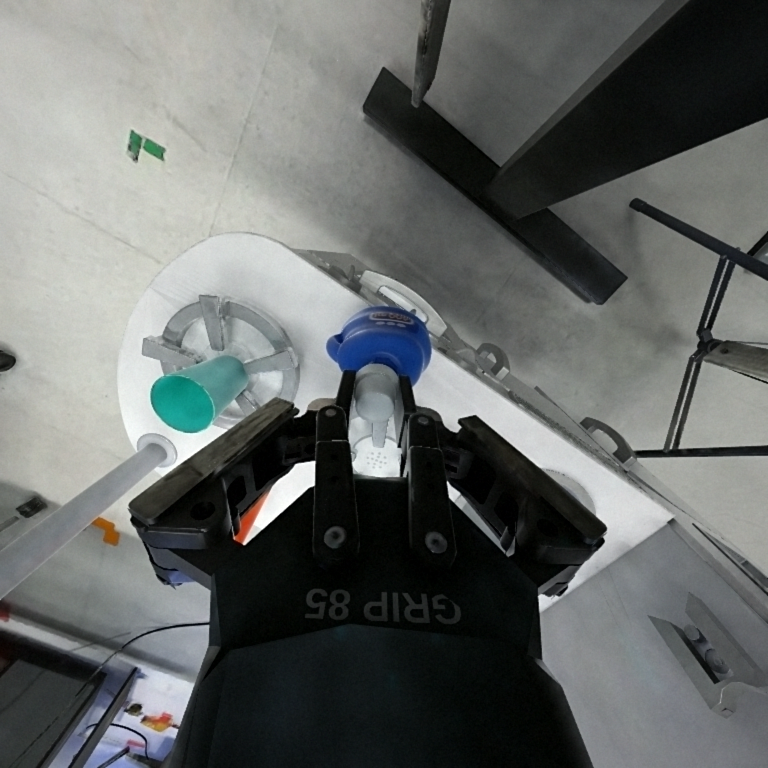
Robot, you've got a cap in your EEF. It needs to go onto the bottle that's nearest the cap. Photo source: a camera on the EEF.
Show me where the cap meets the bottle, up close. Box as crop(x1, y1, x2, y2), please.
crop(340, 340, 440, 440)
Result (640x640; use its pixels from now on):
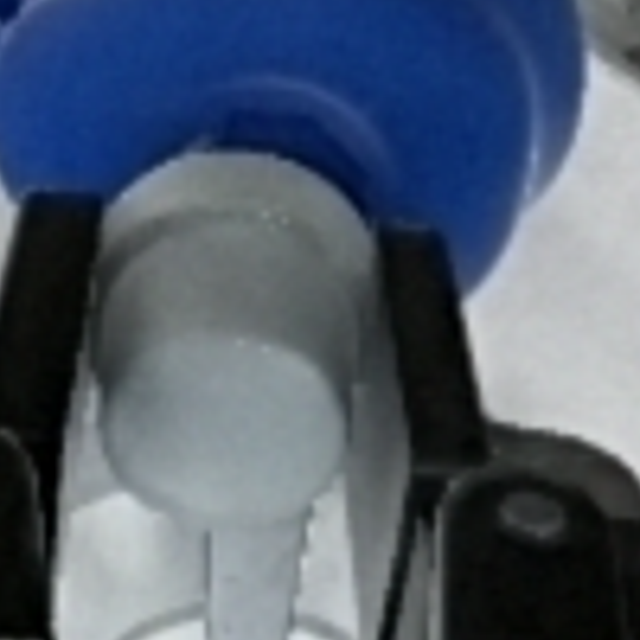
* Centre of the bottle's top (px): (262, 236)
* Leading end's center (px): (233, 276)
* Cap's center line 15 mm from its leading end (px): (226, 375)
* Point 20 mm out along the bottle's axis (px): (245, 323)
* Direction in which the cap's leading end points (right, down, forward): [0.02, -0.53, 0.85]
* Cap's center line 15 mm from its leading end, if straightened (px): (218, 346)
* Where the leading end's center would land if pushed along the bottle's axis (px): (241, 239)

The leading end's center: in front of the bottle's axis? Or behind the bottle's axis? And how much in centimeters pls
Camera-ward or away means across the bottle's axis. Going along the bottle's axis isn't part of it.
0.07 cm behind

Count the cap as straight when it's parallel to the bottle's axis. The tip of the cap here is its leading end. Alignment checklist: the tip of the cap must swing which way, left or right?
right

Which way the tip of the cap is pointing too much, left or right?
It points too much to the left.

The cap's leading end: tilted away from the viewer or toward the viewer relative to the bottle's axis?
Toward
